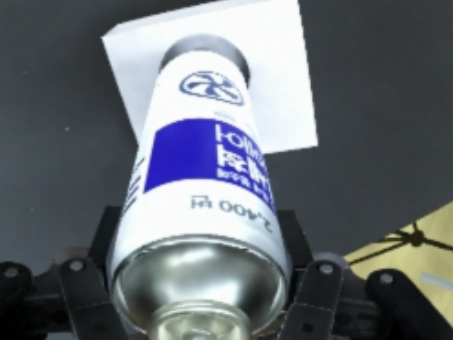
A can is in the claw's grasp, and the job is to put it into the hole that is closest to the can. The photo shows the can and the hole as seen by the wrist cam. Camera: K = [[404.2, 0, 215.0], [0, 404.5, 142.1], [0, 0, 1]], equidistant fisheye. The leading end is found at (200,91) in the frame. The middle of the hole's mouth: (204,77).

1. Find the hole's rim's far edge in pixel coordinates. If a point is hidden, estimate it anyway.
(193,116)

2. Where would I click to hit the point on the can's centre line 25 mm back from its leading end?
(200,108)

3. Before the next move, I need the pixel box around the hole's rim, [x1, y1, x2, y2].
[159, 33, 249, 118]

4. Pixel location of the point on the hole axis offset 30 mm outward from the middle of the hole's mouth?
(198,95)

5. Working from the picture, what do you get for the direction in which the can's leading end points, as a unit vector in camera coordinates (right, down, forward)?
[-0.03, -0.51, 0.86]

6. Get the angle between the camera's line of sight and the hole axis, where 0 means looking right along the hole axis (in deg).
22

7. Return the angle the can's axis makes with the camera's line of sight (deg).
23

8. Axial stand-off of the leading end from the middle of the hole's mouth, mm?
Hard to tell from this far: roughly 0 to 20 mm. A closer look would settle it.

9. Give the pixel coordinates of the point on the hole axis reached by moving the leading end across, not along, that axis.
(203,80)

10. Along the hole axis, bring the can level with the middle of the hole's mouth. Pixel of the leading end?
(201,89)

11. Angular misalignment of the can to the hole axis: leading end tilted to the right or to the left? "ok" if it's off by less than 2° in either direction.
Left

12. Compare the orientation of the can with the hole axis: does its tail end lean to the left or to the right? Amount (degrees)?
6° right

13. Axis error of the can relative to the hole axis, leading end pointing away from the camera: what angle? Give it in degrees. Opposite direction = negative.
2

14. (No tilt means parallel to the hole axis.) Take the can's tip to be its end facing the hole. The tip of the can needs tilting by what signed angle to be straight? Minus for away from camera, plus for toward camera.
+2°

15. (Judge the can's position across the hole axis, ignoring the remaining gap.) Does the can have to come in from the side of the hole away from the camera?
Yes

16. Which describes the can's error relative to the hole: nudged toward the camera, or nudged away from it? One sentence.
It's nudged away from the camera.
